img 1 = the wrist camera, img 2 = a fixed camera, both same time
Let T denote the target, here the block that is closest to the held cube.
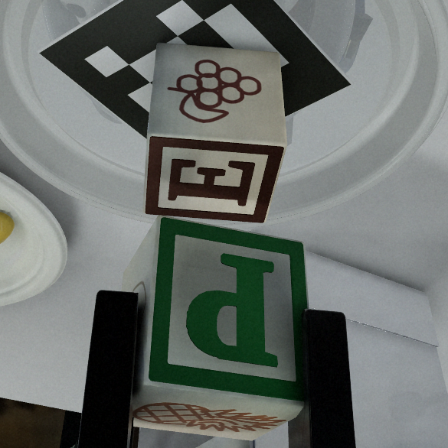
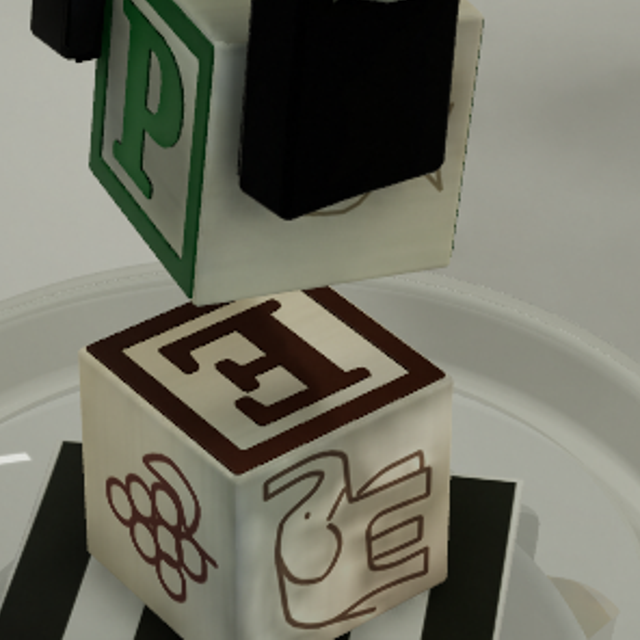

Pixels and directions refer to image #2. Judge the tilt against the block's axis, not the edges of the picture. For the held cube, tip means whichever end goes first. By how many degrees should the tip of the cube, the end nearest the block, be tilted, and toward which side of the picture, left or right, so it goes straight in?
5° to the right
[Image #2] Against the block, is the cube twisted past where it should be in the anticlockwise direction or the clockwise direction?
clockwise
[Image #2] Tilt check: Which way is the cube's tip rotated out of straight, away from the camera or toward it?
The tip is rotated 4° toward the camera.
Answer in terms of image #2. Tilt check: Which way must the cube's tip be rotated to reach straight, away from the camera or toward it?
The tip must be rotated 4° away from the camera.
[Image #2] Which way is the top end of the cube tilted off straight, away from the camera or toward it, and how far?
Away from the camera, 4 degrees
